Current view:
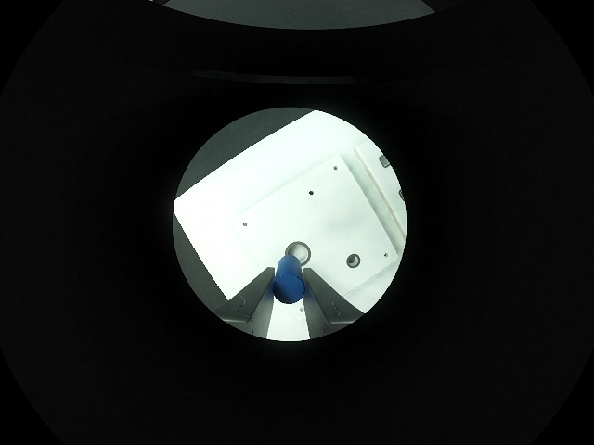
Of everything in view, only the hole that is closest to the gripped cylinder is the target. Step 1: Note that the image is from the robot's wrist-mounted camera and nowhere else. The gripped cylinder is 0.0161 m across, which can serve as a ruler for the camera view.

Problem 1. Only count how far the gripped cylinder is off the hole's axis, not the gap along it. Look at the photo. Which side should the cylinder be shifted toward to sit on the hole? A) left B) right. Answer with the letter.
B
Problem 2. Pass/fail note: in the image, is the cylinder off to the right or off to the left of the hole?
Off to the left
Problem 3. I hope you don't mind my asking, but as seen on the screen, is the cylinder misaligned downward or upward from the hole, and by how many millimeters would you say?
Downward, 2 mm
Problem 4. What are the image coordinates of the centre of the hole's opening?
(297, 254)
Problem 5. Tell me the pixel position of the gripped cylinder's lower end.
(289, 265)
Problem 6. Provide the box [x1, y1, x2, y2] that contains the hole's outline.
[287, 244, 307, 264]
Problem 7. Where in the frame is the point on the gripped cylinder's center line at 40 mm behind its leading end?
(288, 283)
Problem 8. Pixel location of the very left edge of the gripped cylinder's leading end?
(277, 265)
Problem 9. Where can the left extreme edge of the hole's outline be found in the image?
(287, 254)
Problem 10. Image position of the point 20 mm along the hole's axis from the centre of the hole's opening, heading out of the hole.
(298, 259)
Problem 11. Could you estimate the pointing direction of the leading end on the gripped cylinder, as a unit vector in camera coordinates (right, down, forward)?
[-0.03, -0.05, 1.00]
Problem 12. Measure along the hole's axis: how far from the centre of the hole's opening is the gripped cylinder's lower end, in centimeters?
Can't tell exactly when looking along the axis: roughly 1.7 to 3.7 cm. A look from the side would help.
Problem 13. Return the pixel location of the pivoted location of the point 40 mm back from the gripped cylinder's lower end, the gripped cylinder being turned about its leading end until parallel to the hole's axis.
(288, 283)
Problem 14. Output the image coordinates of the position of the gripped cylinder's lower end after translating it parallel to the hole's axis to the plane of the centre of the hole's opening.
(289, 257)
